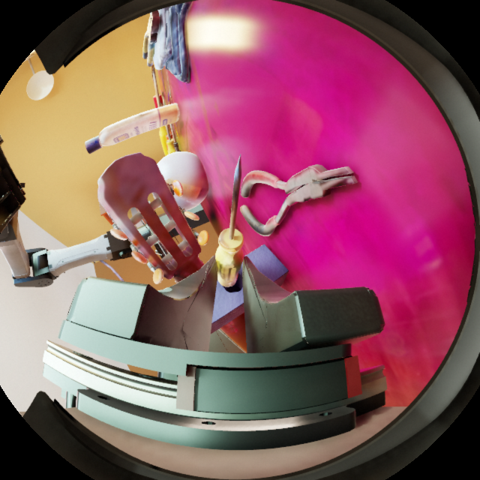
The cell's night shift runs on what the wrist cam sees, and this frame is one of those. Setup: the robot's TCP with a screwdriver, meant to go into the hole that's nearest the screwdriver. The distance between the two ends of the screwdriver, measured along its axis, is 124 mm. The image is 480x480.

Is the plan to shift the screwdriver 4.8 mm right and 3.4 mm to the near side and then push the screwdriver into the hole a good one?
No. Tilt the screwdriver's back end 4.7 degrees left and 2.6 degrees to the far side, pivoting on its leading end. Then make that move, and slide it straight in.
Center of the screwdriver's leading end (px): [227, 278]
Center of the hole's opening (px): [233, 282]
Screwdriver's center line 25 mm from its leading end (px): [228, 266]
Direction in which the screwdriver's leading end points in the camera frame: [-0.09, 0.54, 0.83]
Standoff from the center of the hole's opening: 1.7 mm
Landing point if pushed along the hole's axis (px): [227, 279]
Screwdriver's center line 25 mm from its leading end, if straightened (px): [225, 265]
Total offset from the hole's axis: 5.9 mm
